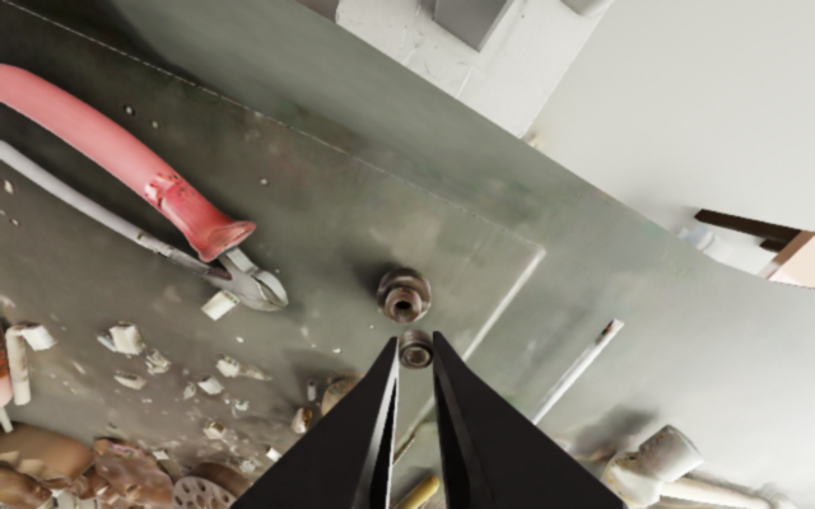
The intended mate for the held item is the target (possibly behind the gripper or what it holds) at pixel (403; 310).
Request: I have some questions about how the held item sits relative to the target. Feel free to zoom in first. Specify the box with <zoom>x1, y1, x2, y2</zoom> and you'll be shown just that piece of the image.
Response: <zoom>360, 270, 490, 400</zoom>
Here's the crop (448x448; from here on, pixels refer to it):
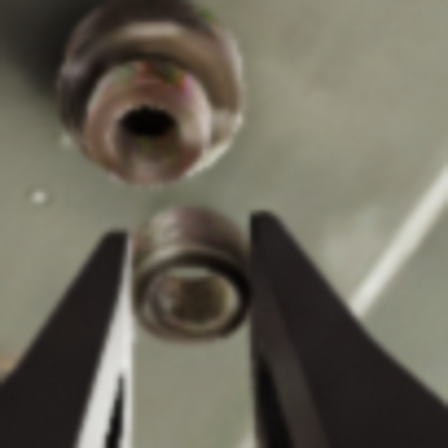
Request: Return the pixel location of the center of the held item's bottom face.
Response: x=189, y=249
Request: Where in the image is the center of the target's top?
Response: x=147, y=138
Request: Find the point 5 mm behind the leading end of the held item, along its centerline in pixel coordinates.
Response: x=190, y=278
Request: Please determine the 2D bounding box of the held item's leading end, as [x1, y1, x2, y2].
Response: [128, 201, 250, 295]
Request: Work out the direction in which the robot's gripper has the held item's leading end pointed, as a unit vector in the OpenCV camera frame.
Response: [0.02, -0.41, 0.91]
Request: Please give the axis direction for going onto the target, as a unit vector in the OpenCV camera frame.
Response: [0.03, -0.39, 0.92]
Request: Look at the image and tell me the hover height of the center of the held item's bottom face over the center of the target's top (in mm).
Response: 21 mm
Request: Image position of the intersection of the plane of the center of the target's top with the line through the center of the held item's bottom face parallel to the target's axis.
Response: x=189, y=154
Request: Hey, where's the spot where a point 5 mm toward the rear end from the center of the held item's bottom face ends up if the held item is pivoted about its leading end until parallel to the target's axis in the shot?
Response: x=189, y=277
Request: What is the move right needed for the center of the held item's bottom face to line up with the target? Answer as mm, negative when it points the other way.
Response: -7
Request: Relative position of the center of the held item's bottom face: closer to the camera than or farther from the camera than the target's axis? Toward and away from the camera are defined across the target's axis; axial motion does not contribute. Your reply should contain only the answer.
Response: farther
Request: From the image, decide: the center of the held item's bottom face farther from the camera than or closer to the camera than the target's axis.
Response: farther
